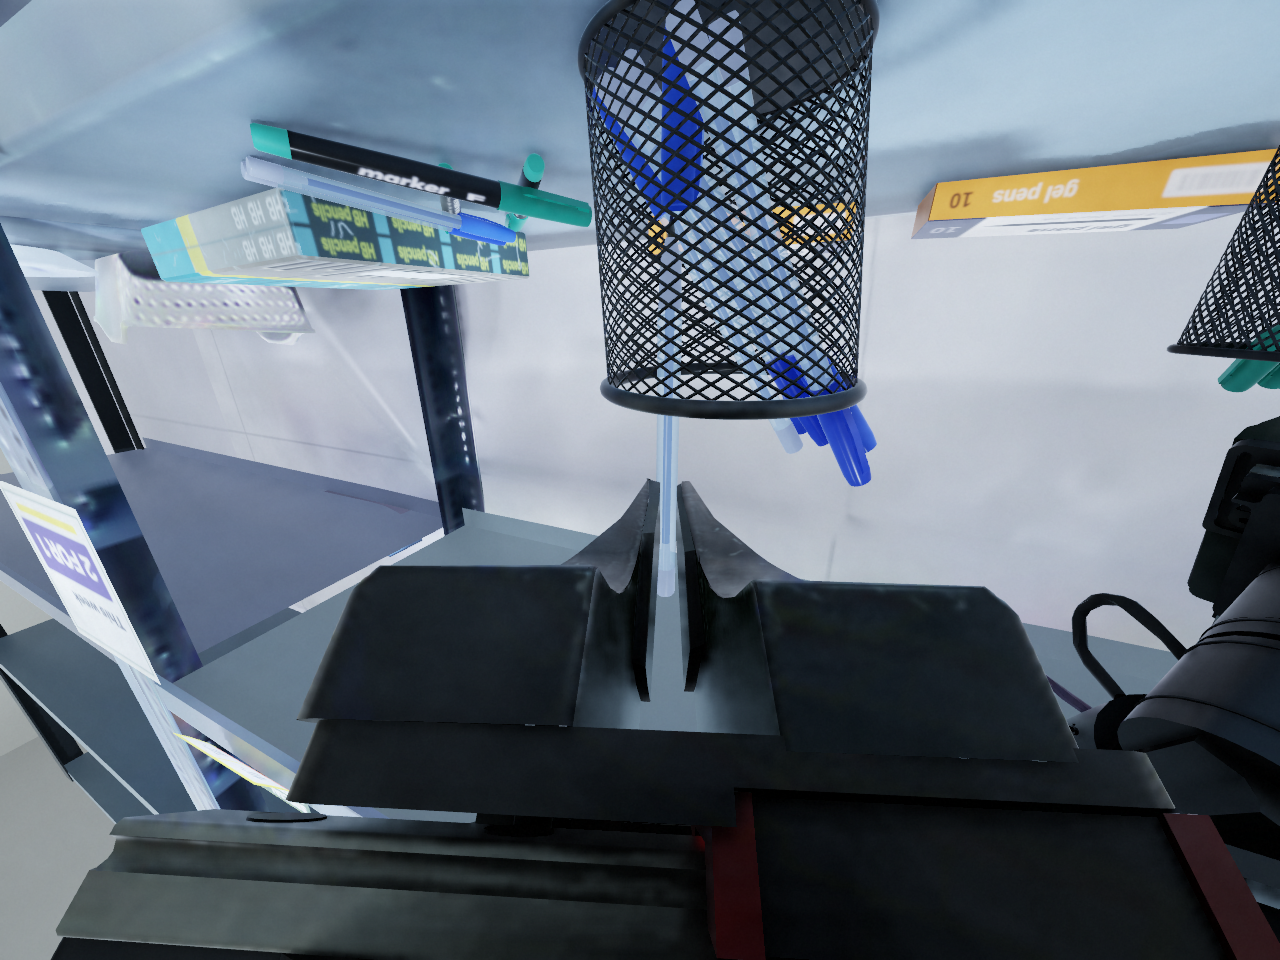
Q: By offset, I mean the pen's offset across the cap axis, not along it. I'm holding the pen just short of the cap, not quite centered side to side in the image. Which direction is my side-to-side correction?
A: Rightward.
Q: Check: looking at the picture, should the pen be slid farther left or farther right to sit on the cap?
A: Farther right
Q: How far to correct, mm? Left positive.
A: -1.9 mm
